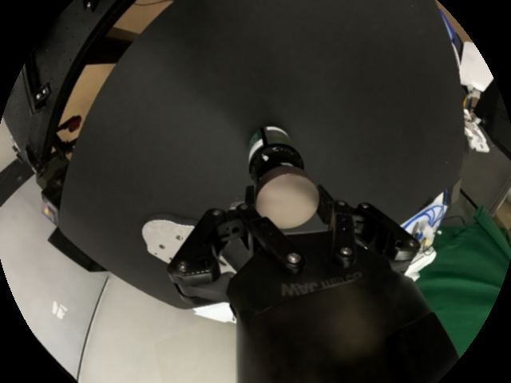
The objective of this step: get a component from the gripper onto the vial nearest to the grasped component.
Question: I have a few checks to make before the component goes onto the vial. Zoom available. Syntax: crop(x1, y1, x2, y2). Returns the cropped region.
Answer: crop(220, 130, 320, 230)
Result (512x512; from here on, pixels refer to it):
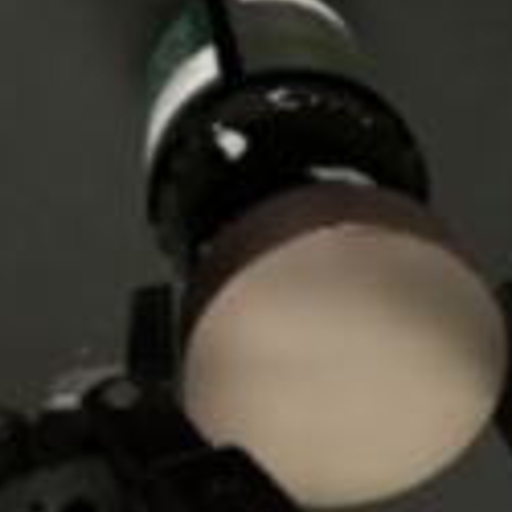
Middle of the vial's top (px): (309, 275)
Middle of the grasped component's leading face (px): (331, 324)
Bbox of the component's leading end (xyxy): [177, 181, 477, 445]
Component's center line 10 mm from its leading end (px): (341, 355)
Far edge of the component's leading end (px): (361, 439)
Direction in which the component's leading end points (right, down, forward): [-0.03, -0.50, 0.86]
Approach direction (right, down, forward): [-0.03, -0.57, 0.82]
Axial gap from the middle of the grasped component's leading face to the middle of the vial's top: 21.6 mm
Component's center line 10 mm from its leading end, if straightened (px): (341, 359)
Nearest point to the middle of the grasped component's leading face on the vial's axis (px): (326, 340)
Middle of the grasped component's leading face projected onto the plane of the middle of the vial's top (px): (313, 260)
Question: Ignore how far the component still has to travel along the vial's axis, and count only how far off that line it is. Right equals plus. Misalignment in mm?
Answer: 1.6 mm
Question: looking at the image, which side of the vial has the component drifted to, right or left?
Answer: right
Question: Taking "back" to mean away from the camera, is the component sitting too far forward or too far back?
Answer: too far forward
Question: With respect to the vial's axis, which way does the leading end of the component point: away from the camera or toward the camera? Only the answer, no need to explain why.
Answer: Away
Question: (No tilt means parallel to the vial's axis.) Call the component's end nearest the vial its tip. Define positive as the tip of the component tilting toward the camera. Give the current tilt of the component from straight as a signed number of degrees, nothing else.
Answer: -5
